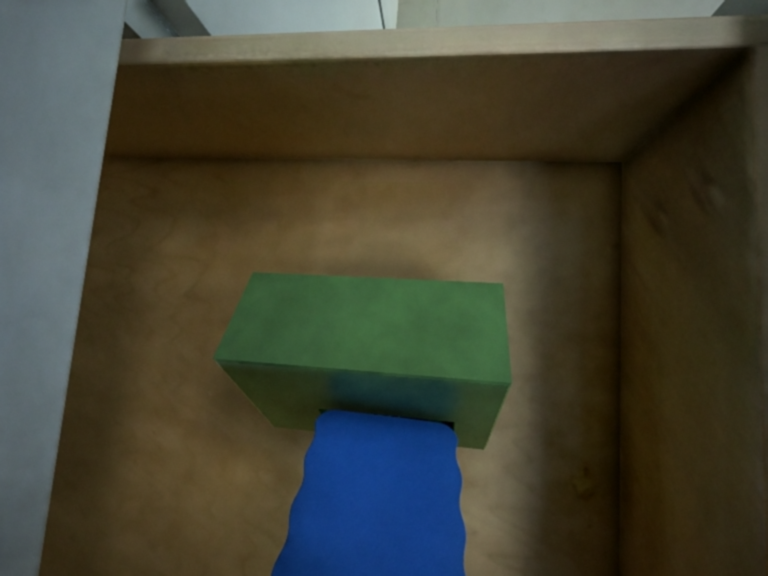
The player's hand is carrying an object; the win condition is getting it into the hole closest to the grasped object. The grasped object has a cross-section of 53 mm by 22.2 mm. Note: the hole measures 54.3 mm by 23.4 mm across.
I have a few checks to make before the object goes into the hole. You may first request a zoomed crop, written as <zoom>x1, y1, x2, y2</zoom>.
<zoom>220, 286, 510, 576</zoom>
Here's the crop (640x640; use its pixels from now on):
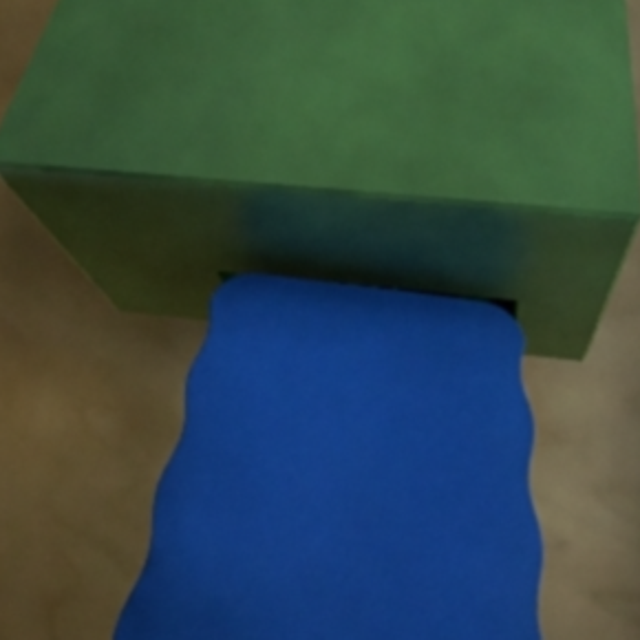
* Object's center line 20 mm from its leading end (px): (355, 434)
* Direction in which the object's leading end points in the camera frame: [0.10, -0.55, 0.83]
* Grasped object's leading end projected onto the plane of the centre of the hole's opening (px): (371, 298)
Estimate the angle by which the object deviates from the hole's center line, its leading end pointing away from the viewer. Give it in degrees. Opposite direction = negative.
+18
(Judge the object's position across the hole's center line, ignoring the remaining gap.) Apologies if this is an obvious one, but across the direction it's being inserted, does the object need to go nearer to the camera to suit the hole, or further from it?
further
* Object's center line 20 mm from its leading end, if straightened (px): (352, 449)
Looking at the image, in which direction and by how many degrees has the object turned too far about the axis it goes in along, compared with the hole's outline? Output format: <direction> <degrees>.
clockwise 7
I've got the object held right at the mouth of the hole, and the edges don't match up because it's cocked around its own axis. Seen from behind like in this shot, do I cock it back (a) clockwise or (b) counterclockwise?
b
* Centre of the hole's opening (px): (370, 308)
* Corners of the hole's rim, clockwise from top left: (215, 270), (522, 300), (514, 344), (241, 315)
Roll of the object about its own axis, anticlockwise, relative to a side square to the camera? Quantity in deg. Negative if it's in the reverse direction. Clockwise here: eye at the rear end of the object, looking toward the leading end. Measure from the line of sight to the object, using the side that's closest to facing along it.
-1
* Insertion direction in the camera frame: [0.13, -0.77, 0.62]
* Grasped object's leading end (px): (367, 324)
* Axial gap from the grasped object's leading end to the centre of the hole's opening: 5 mm
